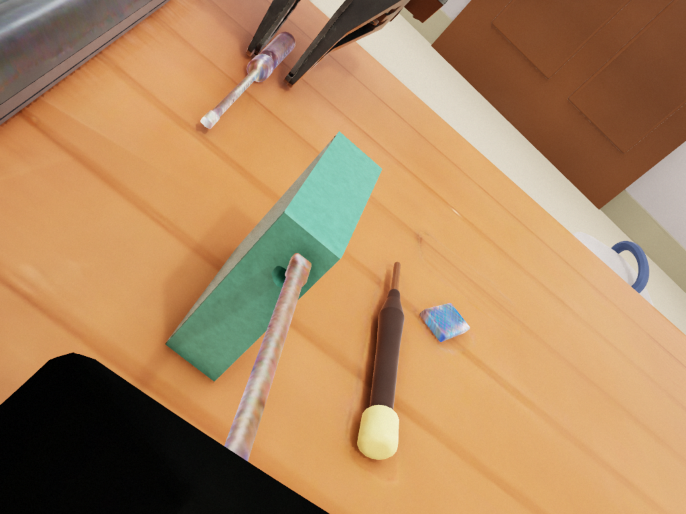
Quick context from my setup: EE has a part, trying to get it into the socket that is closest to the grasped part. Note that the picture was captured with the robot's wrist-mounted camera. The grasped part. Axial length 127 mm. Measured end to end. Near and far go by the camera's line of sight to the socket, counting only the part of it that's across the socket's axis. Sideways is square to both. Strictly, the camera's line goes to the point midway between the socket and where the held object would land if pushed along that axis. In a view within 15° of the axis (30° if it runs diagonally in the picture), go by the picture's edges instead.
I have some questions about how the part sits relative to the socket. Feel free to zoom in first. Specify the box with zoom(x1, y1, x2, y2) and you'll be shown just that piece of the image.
zoom(240, 180, 400, 340)
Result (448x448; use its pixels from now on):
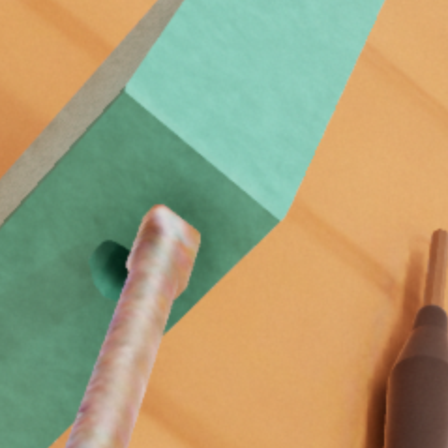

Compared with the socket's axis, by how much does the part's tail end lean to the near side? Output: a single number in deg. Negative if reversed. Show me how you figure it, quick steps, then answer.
If it were straight, the part would be seen about 35° from end-on
It's seen about 27° from end-on
Its tail end leans 35 - 27 = 8° to the near side, so its leading end points to the far side
=> 8

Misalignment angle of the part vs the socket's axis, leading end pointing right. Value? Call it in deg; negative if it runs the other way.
-5

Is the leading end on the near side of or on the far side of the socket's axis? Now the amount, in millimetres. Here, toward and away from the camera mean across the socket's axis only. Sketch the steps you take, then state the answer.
Leading end at (173, 226), socket at (122, 276)
Gap along the axis ≈ 3.7 mm
Pushed straight in, it lands at (184, 205)
Its miss has a component of 92.6 px to the near side
Scale that way ≈ 9.1 px/mm
Offset = 92.6 / 9.1 = 10.2 mm
=> near side, 10.2 mm

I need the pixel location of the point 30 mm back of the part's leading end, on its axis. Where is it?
(113, 401)

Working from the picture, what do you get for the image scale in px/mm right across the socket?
11.0

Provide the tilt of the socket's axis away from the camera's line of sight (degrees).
37 degrees

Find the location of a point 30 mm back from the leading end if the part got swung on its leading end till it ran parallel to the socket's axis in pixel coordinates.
(60, 429)

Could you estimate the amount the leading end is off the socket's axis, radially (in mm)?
10.3 mm
